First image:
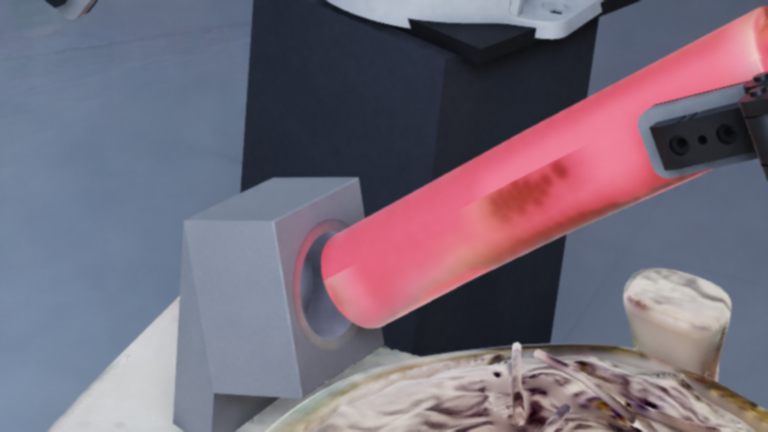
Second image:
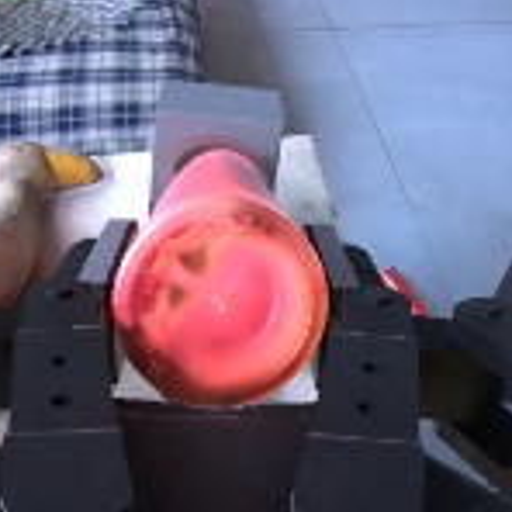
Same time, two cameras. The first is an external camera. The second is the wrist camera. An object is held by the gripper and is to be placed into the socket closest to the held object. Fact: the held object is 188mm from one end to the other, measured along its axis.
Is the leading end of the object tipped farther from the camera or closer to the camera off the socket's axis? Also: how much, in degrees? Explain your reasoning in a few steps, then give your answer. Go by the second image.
If it were straight, the object would be seen about 30° from end-on
It's seen about 6° from end-on
Its rear end leans 30 - 6 = 24° closer to the camera, so its leading end points farther from the camera
=> Farther, 24°
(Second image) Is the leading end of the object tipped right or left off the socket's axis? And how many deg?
0°
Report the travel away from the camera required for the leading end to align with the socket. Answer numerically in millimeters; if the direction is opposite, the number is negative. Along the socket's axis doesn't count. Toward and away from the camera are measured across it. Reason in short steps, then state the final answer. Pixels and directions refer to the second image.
The second image: leading end at (221, 191), socket at (213, 182)
The first image: leading end at (357, 281), socket at (331, 285)
Let g be the gap along the axis, d the offset away from the second image's camera, and s the offset to the right in the second image
s ≈ 3.8 mm
In the second image it looks 3.9 mm out along the axis: 0.49 g + 0.87 d - 0.01 s = 3.9
In the first image it looks 9.1 mm out along the axis: 0.83 g + 0.21 d + 0.51 s = 9.1
Solving: g = 8.7 mm, d = -0.4 mm
=> 0.4
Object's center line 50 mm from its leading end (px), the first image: (458, 228)
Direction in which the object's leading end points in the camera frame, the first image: [-0.70, 0.38, 0.61]
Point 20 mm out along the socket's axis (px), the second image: (212, 204)
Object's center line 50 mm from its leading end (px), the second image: (222, 204)
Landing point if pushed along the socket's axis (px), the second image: (221, 181)
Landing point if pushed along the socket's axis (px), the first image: (337, 281)
